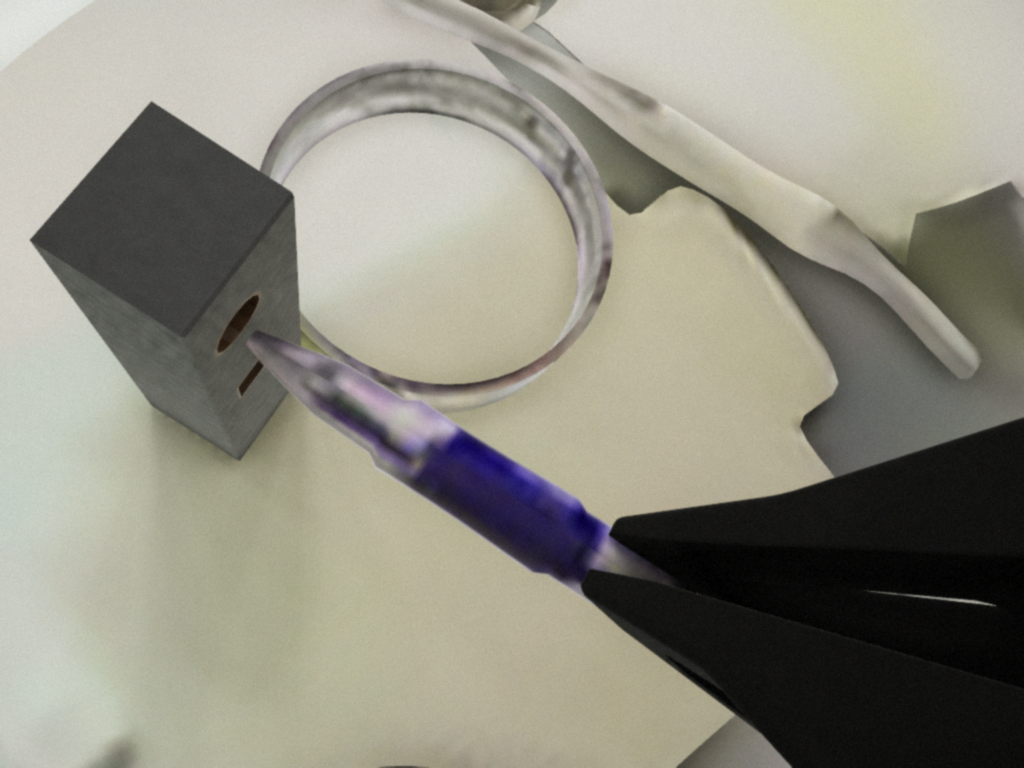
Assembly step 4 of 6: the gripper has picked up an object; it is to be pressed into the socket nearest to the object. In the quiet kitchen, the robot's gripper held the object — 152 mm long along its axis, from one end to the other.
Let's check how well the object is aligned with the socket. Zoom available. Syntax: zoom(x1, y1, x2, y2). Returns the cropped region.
zoom(110, 230, 410, 530)
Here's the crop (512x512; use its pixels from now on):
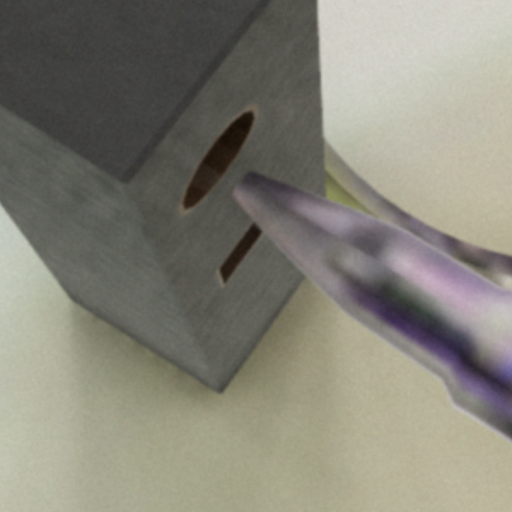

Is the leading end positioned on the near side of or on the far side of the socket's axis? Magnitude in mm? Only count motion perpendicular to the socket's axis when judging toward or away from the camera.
Far side, 3 mm

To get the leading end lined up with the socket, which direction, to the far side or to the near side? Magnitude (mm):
Near side, 3 mm

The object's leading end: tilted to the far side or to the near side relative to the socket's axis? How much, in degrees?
0°

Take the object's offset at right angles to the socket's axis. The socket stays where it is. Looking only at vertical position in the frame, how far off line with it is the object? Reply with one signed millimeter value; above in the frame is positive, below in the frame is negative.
-1 mm

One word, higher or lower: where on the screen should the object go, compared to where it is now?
higher
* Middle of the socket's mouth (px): x=219, y=160
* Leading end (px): x=241, y=184
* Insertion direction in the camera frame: [-0.84, -0.54, -0.04]
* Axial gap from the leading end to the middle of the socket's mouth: 2 mm
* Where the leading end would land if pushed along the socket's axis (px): x=221, y=171
